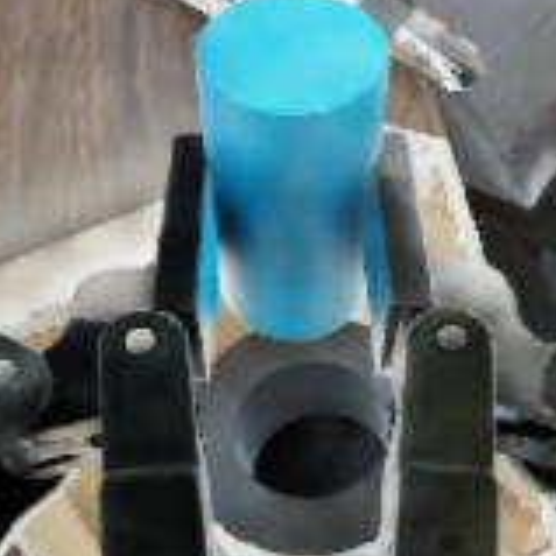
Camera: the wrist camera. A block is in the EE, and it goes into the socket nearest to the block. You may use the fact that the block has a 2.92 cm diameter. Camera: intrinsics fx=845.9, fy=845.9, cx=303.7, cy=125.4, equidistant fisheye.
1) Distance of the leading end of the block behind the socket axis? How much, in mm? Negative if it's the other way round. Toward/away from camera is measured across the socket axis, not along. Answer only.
17.9

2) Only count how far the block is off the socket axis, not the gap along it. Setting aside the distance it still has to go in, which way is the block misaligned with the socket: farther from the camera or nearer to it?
Farther

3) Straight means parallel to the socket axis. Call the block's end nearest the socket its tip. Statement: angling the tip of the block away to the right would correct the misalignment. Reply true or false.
true

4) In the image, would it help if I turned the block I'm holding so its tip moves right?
Yes

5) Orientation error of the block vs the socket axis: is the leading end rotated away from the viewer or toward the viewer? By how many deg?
2° away

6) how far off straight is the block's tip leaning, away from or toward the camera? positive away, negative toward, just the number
+2°
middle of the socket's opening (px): (310, 427)
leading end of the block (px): (293, 280)
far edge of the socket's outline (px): (296, 363)
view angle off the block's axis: 36°
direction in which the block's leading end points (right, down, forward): [0.00, 0.72, 0.69]
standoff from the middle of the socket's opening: 29.5 mm
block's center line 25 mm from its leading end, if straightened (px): (277, 197)
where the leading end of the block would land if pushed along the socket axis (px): (309, 356)
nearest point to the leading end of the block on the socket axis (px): (293, 358)
